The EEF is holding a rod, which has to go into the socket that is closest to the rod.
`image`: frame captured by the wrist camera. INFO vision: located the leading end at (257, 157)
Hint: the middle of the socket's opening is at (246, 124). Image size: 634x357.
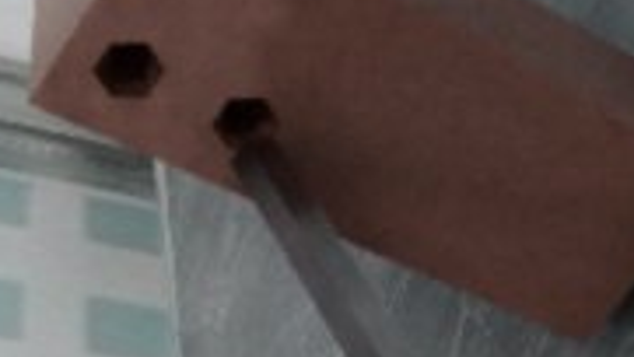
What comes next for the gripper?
Tilt the rod's rear end 13° left and 4° closer to the camera, pivoting on its leading end. Shift the rod 2.3 mm closer to the camera. Then guide it straight in.
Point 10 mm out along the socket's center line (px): (257, 182)
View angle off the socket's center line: 32°
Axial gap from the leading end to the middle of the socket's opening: 2.5 mm
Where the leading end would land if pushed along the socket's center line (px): (254, 143)
